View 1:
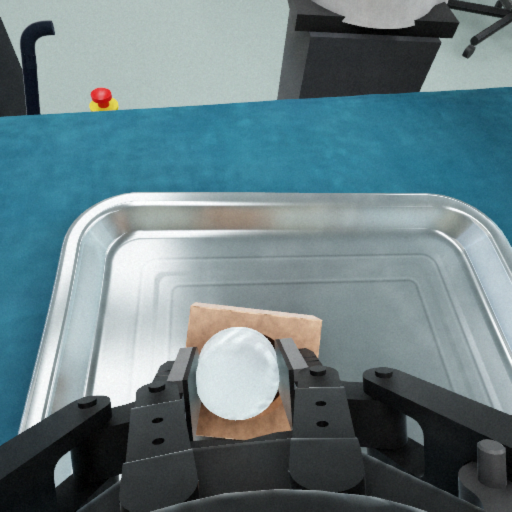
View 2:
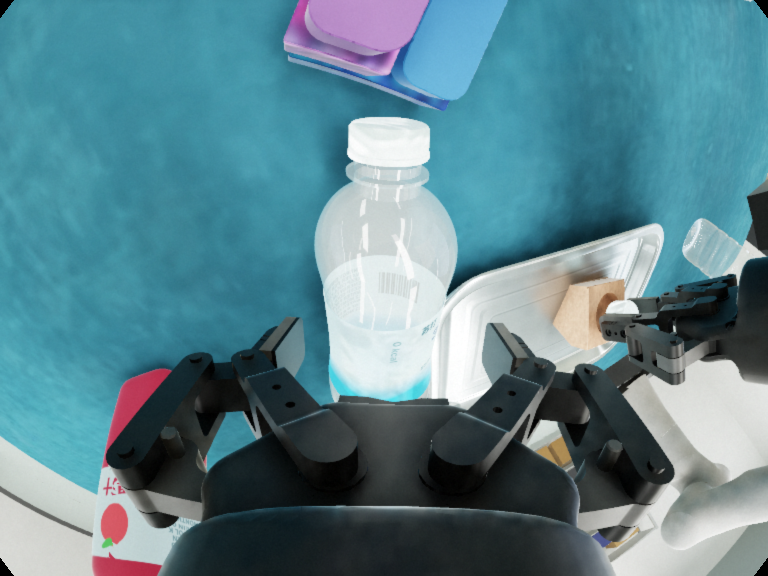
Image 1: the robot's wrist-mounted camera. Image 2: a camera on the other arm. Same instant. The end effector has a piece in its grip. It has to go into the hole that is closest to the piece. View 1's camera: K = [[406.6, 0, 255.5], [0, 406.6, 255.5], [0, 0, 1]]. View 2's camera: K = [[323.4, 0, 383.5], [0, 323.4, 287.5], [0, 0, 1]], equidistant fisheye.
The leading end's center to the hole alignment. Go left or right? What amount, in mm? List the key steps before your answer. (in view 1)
Leading end at [237, 364], hole at [247, 375]
Gap along the axis ≈ 5.1 mm
Pushed straight in, it lands at [237, 361]
Its miss has a component of 9.9 px left
Scale that way ≈ 2.38 px/mm
Offset = 9.9 / 2.38 = 4.2 mm
Answer: right, 4.2 mm
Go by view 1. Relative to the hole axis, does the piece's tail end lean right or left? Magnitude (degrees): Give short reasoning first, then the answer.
Leading end at [237, 364]
10 mm back along its center line: [238, 374]
If it were straight, that would be at [237, 370]
The difference has a component of 0.8 px right
At about 2.61 px/mm, that's 0.8 / 2.61 = 0.3 mm
Its tail end leans asin(0.3 / 10) = 2° that way, so its leading end points left
Answer: right, 2 deg
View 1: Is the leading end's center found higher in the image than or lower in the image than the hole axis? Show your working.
Leading end at [237, 364], hole at [247, 375]
Gap along the axis ≈ 5.1 mm
Pushed straight in, it lands at [237, 361]
Its miss has a component of 13.6 px up in the image
Scale that way ≈ 2.4 px/mm
Offset = 13.6 / 2.4 = 5.7 mm
Answer: higher
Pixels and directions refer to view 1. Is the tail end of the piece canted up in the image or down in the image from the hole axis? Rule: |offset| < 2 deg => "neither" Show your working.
Leading end at [237, 364]
10 mm back along its center line: [238, 374]
If it were straight, that would be at [237, 370]
The difference has a component of 3.7 px down in the image
At about 2.64 px/mm, that's 3.7 / 2.64 = 1.4 mm
Its tail end leans asin(1.4 / 10) = 8° that way, so its leading end points up in the image
Answer: down
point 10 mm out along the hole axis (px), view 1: [248, 381]
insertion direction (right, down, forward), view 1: [-0.04, 0.04, 1.00]
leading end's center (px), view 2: [615, 319]
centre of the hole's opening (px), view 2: [608, 313]
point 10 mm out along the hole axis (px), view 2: [617, 315]
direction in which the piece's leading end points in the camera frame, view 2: [-0.18, 0.06, 0.98]
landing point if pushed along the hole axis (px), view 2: [611, 318]
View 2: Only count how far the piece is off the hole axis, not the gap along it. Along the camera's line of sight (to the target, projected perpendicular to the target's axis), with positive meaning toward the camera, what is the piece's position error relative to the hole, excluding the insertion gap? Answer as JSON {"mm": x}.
{"mm": -6.0}
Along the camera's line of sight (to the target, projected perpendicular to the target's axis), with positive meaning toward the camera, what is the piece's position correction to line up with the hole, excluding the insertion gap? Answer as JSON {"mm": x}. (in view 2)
{"mm": 6.0}
